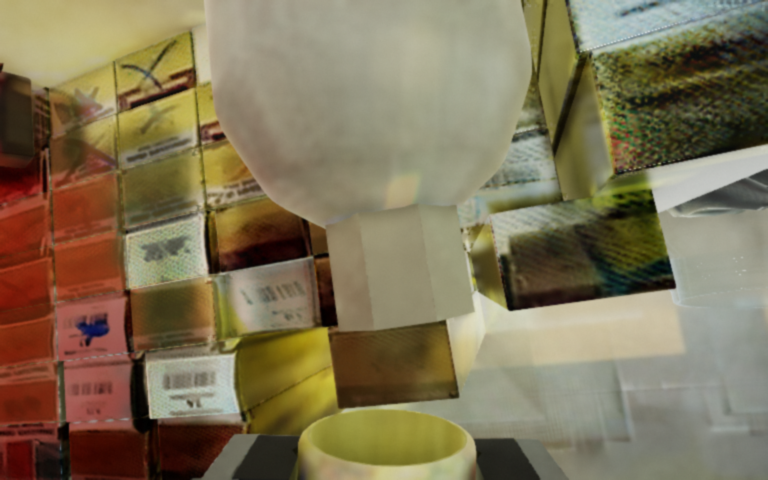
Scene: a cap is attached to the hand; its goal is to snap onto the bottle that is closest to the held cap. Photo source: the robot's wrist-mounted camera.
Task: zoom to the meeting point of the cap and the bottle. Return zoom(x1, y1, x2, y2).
zoom(220, 120, 580, 480)
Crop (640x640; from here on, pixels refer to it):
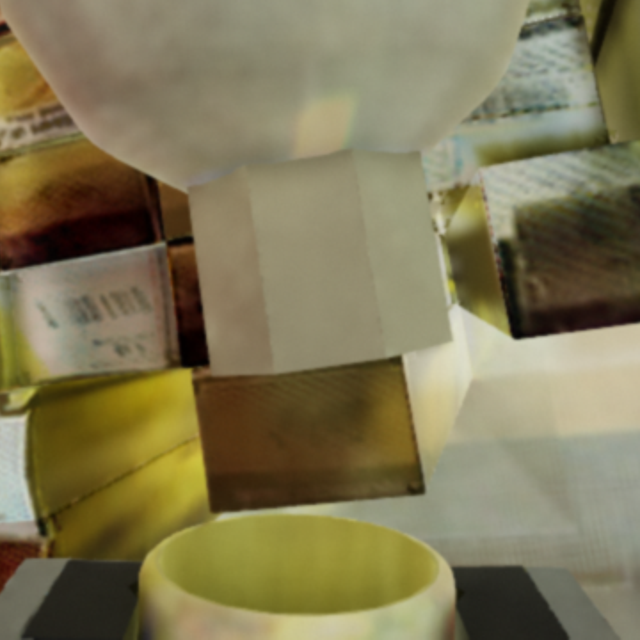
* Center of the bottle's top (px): (332, 354)
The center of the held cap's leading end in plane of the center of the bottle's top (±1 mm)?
No
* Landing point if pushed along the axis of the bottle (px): (270, 365)
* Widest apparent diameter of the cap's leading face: 315 px
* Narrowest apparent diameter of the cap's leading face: 113 px
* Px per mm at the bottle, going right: 8.6
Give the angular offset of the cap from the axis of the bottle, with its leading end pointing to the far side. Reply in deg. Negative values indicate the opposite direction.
0
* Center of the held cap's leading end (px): (297, 555)
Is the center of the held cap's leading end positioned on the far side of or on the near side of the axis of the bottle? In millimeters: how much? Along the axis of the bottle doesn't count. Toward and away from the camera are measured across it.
Near side, 1.5 mm
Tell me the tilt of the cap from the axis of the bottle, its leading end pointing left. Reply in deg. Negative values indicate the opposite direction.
-10
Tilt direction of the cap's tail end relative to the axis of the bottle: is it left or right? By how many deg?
Left, 10°
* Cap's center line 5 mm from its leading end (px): (296, 603)
